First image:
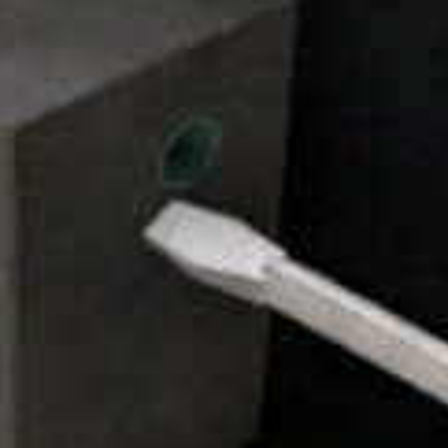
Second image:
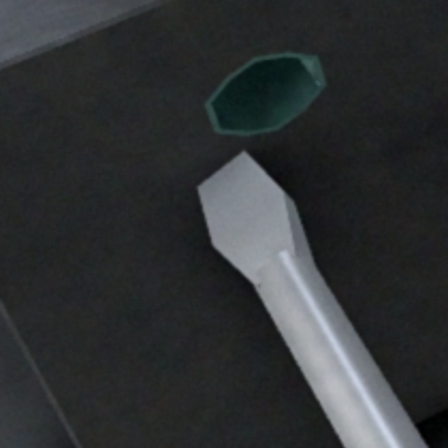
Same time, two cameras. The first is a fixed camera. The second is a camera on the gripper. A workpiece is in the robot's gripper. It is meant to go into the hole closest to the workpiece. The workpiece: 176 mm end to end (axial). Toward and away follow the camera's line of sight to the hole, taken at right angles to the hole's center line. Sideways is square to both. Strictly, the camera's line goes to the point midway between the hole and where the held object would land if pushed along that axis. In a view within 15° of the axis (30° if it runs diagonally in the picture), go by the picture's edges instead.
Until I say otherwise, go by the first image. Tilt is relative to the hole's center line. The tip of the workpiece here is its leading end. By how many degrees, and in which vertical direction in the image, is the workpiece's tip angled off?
7° up
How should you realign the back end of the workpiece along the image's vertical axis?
Tilt it up
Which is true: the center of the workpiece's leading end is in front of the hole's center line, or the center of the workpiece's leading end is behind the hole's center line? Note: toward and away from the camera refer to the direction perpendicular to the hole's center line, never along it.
in front
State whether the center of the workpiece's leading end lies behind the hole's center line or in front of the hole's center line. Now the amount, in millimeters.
in front, 2.4 mm
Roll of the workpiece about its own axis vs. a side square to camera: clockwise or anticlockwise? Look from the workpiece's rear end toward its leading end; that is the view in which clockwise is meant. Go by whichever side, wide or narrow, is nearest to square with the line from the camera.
clockwise
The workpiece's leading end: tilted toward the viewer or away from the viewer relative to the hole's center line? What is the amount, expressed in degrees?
toward, 7°
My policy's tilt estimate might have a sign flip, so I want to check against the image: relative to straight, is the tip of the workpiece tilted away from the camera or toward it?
The tip is tilted toward the camera.
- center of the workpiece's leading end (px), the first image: (159, 219)
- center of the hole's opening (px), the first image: (189, 153)
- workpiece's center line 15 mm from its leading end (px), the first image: (281, 283)
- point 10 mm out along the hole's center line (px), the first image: (270, 180)
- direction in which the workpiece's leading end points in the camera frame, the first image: [-0.80, -0.50, 0.32]
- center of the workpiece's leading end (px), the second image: (223, 171)
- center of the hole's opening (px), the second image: (266, 94)
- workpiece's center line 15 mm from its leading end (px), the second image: (292, 289)
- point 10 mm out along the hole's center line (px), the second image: (306, 153)
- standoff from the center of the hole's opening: 0.6 mm
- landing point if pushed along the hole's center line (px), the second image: (221, 167)
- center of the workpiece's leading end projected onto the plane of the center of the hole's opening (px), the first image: (154, 217)
